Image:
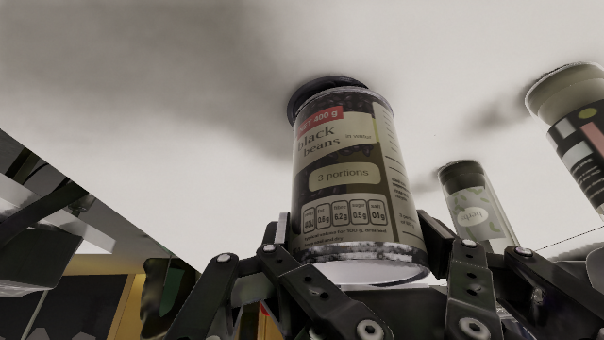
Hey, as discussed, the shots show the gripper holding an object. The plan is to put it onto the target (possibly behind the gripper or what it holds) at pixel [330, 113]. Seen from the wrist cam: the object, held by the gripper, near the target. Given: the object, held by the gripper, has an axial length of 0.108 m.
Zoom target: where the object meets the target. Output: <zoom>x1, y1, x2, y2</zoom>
<zoom>180, 40, 480, 340</zoom>
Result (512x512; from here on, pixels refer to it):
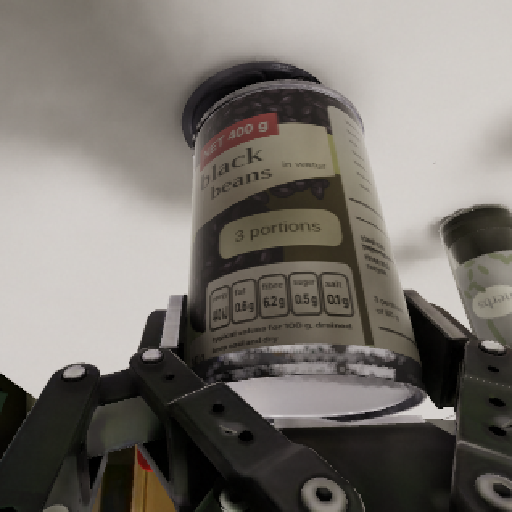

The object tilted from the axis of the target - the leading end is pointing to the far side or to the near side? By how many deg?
Far side, 0.8 degrees

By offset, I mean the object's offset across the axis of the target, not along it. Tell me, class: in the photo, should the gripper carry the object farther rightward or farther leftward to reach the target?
It should carry it farther leftward.

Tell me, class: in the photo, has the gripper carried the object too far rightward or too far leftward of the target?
It has carried it too far rightward.

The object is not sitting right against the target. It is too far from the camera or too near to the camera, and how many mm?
Too far from the camera, by 5.2 mm.

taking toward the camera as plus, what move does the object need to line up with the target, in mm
+5.2 mm

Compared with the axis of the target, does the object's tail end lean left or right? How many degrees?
Left, 1.0 degrees

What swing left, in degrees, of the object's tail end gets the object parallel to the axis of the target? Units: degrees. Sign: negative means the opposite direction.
-1.0

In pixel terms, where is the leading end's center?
(276, 147)

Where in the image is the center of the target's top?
(256, 126)

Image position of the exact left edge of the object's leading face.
(194, 157)

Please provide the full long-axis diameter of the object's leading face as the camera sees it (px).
172 px

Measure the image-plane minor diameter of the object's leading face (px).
117 px

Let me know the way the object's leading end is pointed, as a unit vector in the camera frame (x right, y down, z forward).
[0.01, -0.83, 0.55]

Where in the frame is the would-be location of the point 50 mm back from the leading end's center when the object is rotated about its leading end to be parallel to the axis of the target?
(287, 245)

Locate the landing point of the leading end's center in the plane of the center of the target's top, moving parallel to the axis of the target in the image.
(274, 132)

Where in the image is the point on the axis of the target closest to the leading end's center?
(257, 142)
